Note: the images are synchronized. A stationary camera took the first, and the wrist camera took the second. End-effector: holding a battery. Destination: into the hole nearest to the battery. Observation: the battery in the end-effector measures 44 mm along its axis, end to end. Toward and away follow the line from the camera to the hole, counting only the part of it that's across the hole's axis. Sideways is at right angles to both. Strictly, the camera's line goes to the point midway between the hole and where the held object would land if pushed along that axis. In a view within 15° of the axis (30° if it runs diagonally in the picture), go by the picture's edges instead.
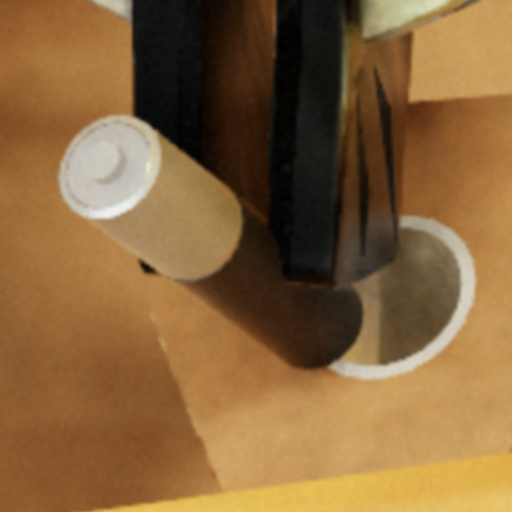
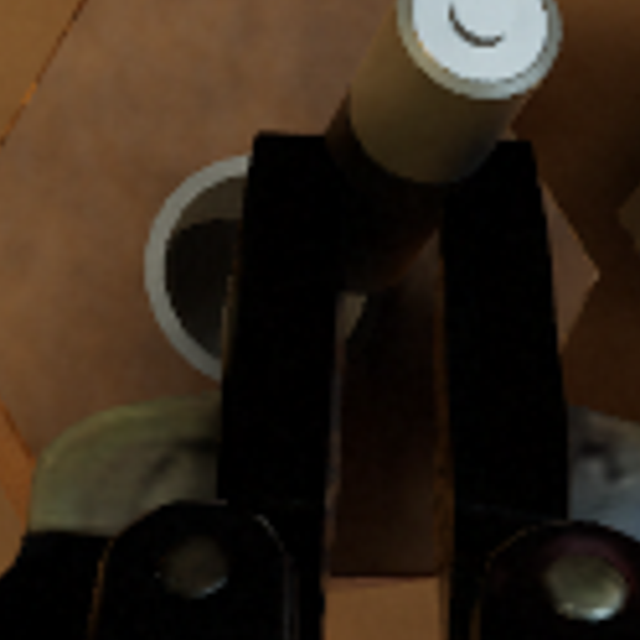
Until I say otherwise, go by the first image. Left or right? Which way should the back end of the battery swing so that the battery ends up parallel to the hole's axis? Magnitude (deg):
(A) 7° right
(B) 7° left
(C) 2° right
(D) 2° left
A
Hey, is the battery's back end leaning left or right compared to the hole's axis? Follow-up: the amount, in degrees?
7° left
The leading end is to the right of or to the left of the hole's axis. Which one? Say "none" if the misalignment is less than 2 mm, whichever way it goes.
left
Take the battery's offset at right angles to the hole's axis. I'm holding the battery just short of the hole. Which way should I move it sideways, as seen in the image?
Right.
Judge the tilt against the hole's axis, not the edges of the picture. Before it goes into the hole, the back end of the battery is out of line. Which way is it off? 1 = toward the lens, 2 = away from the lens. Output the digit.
1
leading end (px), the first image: [318, 323]
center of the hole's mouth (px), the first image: [387, 296]
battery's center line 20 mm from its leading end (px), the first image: [224, 252]
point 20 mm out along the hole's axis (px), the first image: [305, 193]
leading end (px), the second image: [350, 232]
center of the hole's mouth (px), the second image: [265, 272]
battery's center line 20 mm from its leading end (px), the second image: [404, 144]
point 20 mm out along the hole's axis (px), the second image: [305, 231]
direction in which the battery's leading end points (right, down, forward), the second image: [-0.10, 0.39, 0.92]
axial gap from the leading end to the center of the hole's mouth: 0.7 mm
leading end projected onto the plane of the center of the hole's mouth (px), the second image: [348, 233]
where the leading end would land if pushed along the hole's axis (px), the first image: [321, 327]
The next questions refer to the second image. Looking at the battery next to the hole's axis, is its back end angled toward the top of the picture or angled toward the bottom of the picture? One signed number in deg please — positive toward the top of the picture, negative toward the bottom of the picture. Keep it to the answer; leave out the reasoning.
9
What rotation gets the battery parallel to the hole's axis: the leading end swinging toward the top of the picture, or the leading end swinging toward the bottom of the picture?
up
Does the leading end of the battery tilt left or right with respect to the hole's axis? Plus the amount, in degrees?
2° left
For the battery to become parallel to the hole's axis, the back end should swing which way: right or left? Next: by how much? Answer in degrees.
2° left
